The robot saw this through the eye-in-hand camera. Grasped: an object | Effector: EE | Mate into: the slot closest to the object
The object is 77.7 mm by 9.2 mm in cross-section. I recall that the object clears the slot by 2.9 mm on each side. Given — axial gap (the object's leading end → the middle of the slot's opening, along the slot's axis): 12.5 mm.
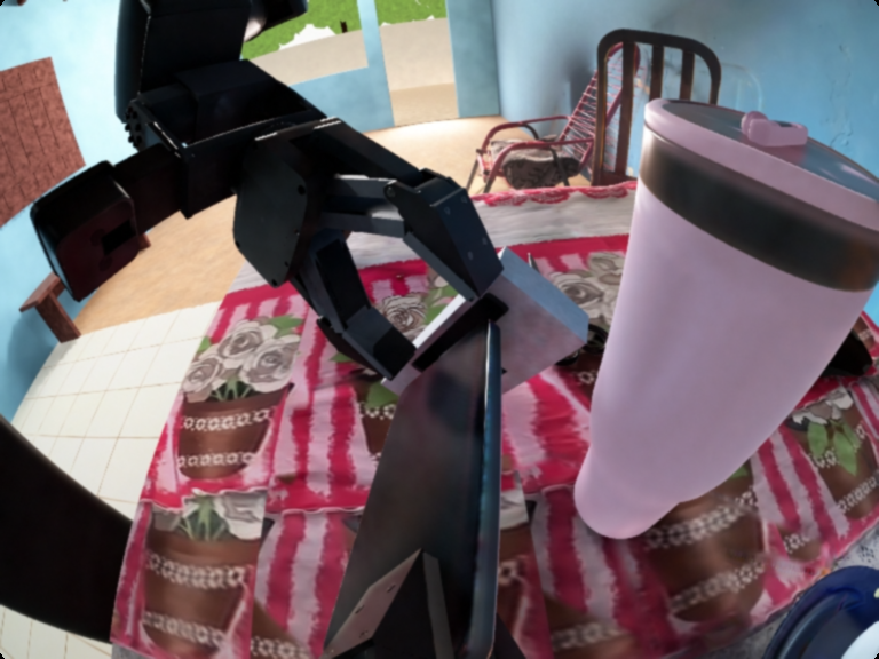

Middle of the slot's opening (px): (454, 341)
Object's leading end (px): (447, 359)
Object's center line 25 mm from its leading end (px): (441, 387)
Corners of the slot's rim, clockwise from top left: (412, 363), (485, 295), (507, 312), (430, 375)
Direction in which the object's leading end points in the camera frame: [0.13, -0.51, 0.85]
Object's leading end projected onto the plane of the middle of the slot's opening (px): (454, 343)
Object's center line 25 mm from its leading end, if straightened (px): (431, 392)
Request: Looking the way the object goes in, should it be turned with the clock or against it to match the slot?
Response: Against it
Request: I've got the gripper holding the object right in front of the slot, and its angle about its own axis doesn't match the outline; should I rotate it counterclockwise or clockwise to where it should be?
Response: Rotate it 7° counterclockwise.
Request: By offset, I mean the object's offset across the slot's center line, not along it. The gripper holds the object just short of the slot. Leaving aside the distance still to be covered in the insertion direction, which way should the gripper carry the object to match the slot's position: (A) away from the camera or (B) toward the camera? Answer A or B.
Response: B
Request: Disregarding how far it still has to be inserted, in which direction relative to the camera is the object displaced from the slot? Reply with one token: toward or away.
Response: away
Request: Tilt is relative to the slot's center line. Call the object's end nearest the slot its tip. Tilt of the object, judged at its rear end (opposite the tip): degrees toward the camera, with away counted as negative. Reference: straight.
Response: 17°
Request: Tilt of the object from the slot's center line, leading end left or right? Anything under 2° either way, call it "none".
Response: Left
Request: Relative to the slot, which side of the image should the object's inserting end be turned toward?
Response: Right
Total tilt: 18°
